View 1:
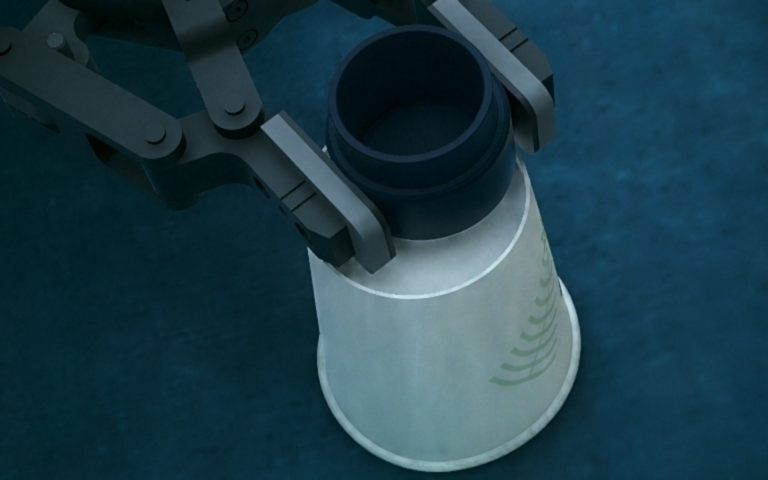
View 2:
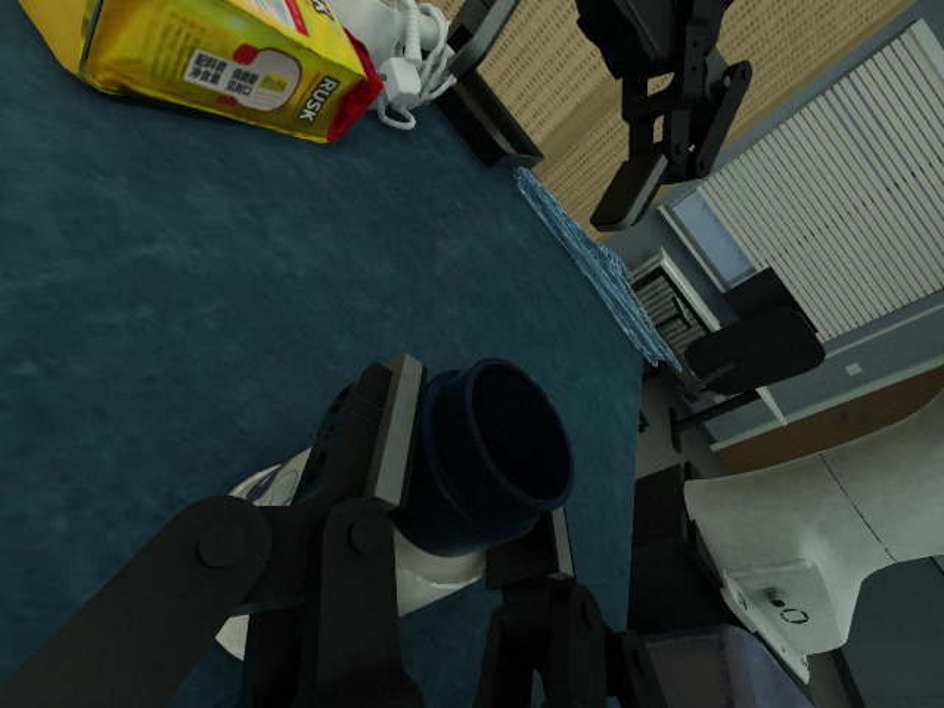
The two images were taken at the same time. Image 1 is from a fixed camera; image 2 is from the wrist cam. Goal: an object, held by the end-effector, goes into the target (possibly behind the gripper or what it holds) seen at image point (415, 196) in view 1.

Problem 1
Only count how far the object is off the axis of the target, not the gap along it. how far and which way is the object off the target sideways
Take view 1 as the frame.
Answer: 4.0 mm right

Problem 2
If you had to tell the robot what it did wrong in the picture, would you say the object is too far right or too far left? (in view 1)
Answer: I'd say it's too far right.

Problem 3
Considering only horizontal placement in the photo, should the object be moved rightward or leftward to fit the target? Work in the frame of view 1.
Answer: It should be moved leftward.

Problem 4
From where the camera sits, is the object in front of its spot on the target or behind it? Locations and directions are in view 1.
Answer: behind
